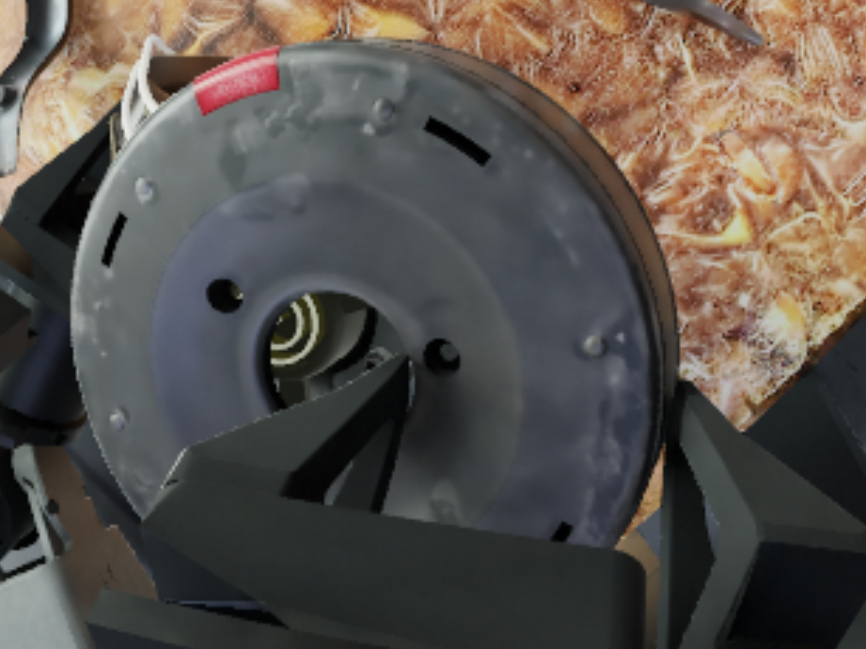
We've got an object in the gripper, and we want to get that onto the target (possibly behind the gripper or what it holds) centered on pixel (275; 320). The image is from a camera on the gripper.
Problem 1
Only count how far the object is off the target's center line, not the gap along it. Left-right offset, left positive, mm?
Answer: -30.8 mm

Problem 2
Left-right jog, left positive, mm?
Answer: 30.8 mm

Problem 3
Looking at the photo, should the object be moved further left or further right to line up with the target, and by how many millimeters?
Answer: Further left, 30.8 mm

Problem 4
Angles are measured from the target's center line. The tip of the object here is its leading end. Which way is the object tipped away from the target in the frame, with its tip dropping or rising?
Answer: rising

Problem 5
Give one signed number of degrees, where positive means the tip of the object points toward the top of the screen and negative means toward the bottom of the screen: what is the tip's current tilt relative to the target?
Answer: 2

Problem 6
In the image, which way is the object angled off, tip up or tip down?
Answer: Tip up

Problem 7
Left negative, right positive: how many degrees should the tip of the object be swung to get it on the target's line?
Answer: -4°

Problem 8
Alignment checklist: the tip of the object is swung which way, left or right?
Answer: right

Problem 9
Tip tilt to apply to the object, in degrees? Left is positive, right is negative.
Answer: +4°

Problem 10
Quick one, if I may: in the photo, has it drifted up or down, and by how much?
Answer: Down, 3.1 mm

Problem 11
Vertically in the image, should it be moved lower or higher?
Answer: Higher
